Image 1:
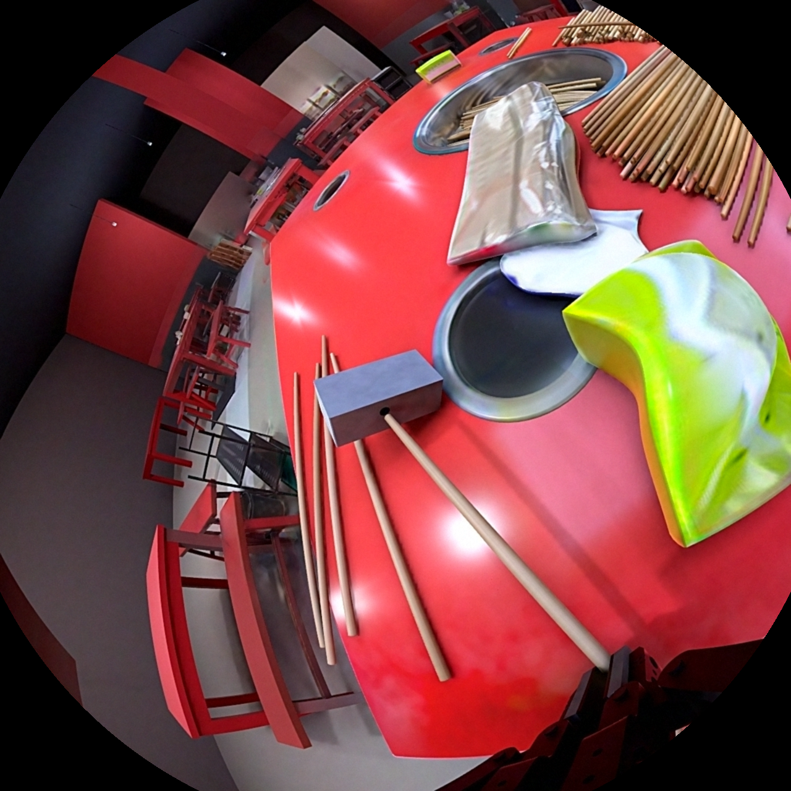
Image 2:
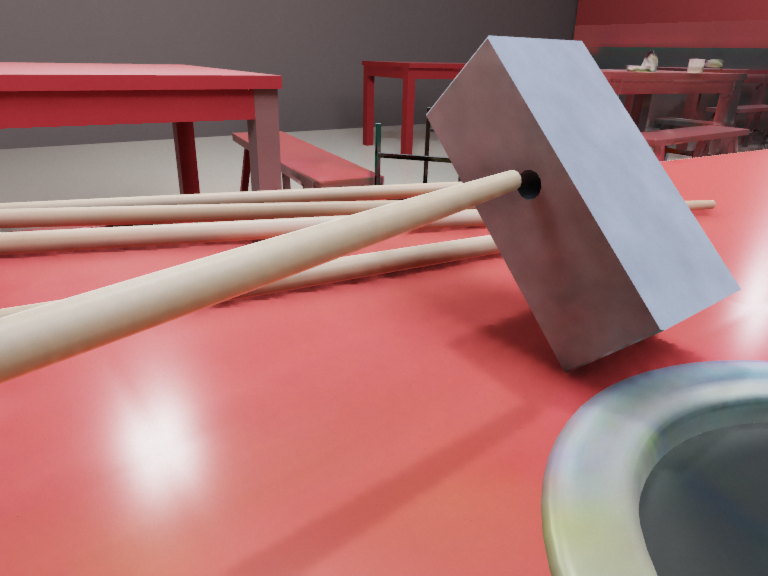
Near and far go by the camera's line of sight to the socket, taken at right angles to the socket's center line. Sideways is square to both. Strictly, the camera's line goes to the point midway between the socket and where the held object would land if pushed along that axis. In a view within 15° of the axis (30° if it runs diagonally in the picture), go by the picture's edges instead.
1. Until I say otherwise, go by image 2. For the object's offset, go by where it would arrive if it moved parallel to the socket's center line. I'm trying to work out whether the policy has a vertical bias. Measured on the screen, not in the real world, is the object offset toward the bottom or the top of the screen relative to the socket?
Top

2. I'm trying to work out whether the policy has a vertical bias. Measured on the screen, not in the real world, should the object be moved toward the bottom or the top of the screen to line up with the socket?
Bottom

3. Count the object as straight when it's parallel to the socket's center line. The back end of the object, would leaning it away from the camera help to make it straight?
Yes

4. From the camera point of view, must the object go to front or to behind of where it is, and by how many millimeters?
To behind, 1.1 mm

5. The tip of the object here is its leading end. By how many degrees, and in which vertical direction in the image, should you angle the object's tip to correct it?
6° down

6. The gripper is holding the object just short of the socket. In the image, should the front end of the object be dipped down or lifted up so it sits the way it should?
down
